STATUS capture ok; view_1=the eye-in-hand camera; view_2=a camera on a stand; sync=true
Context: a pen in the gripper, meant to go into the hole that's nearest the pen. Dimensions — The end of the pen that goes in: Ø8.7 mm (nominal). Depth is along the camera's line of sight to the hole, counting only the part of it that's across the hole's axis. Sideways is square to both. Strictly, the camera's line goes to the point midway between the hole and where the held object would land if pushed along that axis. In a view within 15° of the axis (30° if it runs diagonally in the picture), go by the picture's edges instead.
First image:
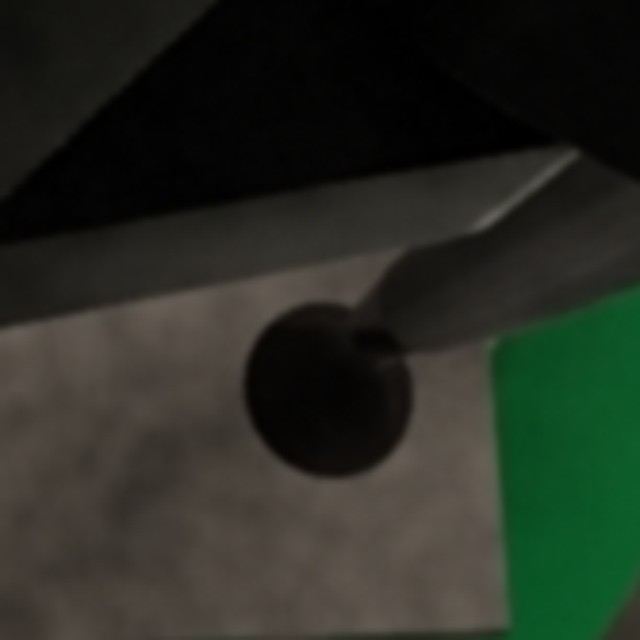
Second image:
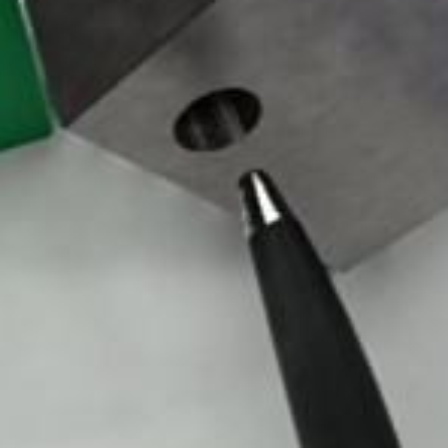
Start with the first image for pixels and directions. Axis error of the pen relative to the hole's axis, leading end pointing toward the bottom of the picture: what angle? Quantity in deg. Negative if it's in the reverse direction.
-1

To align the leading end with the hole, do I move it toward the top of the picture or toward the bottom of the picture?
down

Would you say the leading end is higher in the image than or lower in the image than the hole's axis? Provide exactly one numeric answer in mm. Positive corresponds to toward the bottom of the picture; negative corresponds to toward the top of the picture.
-1.7
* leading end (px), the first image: [373, 330]
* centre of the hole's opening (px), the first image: [329, 390]
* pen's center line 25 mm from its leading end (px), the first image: [580, 220]
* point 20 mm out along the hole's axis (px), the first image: [485, 305]
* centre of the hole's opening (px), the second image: [218, 121]
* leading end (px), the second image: [251, 176]
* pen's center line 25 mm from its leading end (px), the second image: [336, 407]
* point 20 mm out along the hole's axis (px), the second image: [285, 288]
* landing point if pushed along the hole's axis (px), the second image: [229, 126]
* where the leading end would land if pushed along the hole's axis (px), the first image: [323, 358]
